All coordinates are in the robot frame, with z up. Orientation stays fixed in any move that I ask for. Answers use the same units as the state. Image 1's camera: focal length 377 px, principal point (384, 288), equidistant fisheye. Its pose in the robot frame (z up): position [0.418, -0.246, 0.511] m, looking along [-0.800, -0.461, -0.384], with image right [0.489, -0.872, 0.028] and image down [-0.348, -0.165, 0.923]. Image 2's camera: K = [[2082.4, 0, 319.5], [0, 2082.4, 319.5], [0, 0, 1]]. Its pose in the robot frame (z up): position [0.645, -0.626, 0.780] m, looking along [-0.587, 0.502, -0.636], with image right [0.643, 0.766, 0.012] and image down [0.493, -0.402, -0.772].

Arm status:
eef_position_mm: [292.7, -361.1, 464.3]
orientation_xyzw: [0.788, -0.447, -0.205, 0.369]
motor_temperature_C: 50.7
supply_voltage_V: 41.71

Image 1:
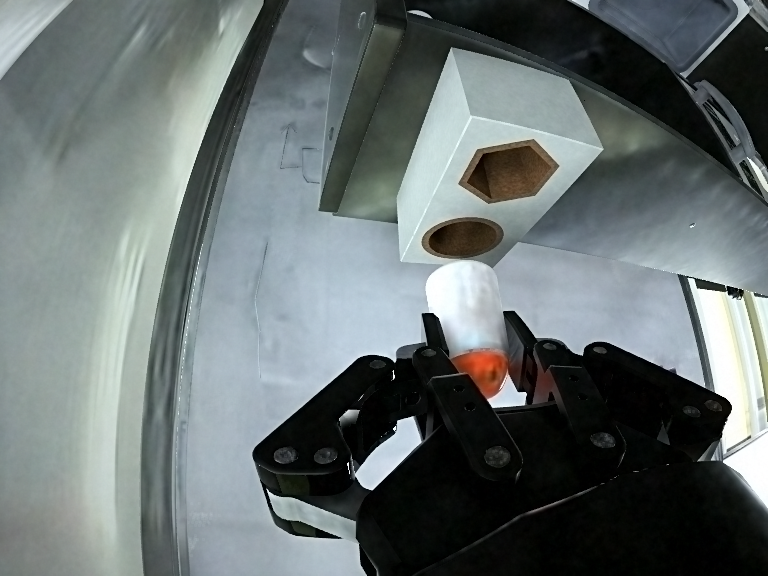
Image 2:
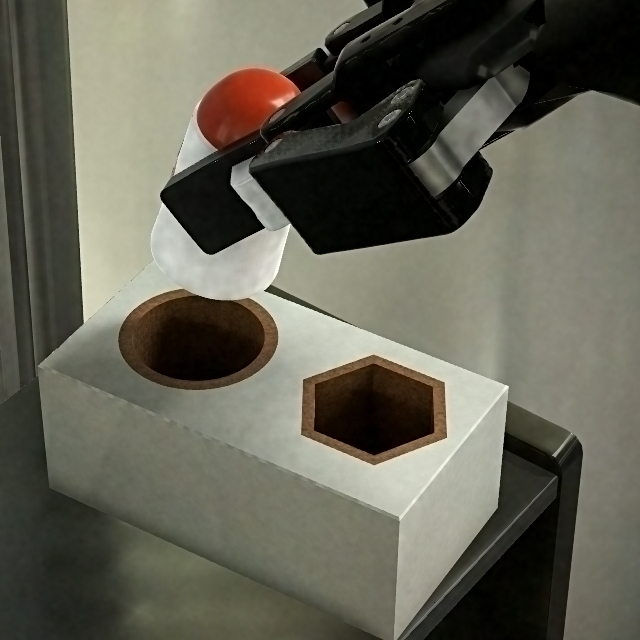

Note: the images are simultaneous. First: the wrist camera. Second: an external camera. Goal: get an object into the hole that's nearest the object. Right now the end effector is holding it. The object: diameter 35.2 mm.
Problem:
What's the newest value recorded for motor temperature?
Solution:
50.7 C
